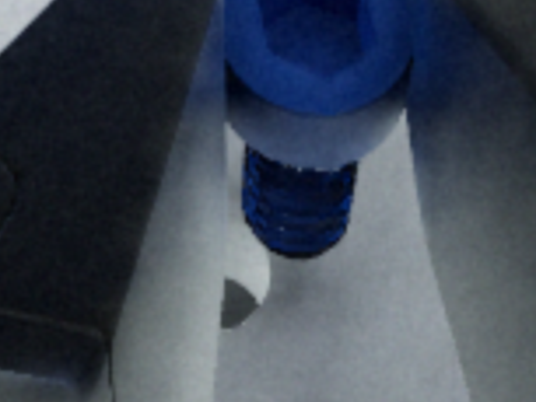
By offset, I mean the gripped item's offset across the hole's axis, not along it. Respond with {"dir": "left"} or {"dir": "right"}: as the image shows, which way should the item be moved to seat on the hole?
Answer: {"dir": "left"}

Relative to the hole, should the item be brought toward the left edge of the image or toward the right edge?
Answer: It should be brought toward the left edge.

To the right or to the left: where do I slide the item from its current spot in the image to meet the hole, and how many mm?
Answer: To the left, 6.3 mm

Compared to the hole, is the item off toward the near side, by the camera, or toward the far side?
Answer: Toward the far side, 2.1 mm.

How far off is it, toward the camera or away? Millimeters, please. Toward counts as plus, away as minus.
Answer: -2.1 mm

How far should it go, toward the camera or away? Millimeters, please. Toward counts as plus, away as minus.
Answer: +2.1 mm
